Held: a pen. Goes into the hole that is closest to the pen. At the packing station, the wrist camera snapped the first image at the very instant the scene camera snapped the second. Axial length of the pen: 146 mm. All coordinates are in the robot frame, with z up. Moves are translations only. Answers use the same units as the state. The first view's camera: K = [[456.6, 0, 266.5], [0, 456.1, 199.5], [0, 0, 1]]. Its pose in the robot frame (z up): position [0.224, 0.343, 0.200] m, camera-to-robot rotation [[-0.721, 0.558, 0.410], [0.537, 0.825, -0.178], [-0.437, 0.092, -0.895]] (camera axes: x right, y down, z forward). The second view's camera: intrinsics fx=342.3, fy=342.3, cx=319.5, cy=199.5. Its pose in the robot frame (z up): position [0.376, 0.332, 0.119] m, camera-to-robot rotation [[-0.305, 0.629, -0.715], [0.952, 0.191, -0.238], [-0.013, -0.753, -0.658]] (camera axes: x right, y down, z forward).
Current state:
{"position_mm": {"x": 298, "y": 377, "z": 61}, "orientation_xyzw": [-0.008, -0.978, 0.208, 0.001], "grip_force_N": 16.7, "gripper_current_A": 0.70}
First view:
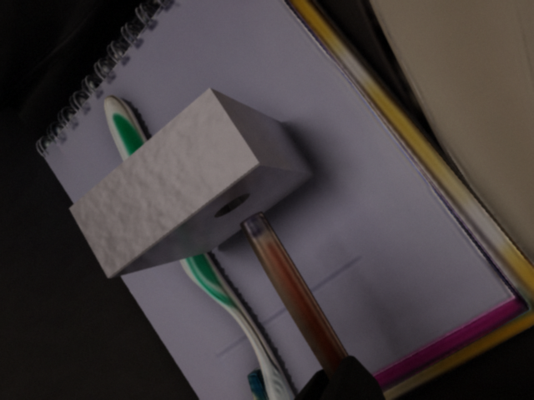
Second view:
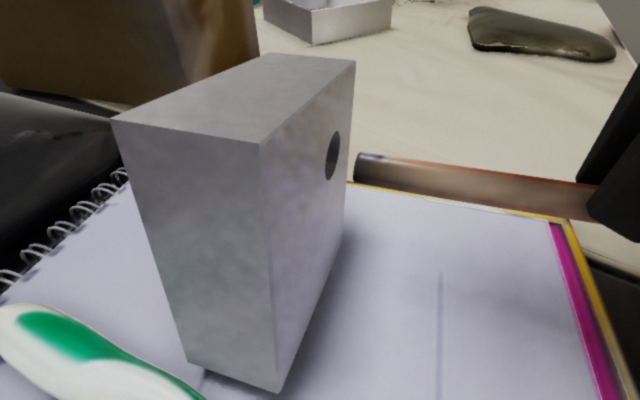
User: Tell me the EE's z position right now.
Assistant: 61
